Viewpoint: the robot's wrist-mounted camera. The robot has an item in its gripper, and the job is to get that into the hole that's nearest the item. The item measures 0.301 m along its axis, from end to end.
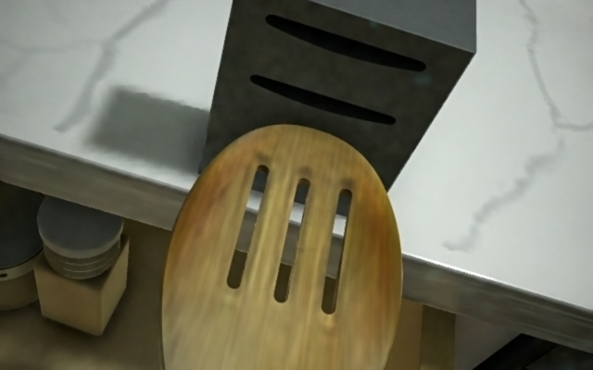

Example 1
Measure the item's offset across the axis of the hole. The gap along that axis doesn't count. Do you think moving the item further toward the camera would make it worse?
No

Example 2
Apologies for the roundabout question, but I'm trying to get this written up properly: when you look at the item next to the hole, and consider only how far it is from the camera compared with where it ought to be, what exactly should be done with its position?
Move it closer to the camera

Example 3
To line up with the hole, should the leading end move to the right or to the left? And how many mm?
right, 0.1 mm

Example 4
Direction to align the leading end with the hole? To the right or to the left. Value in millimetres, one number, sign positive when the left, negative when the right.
-0.1

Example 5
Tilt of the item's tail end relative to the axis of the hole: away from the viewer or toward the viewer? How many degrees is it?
away, 1 degree
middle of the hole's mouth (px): (322, 102)
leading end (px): (316, 130)
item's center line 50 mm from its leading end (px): (286, 272)
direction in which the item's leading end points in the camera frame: [0.17, -0.78, 0.60]
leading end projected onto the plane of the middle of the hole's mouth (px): (320, 110)
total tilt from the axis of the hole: 1 degree
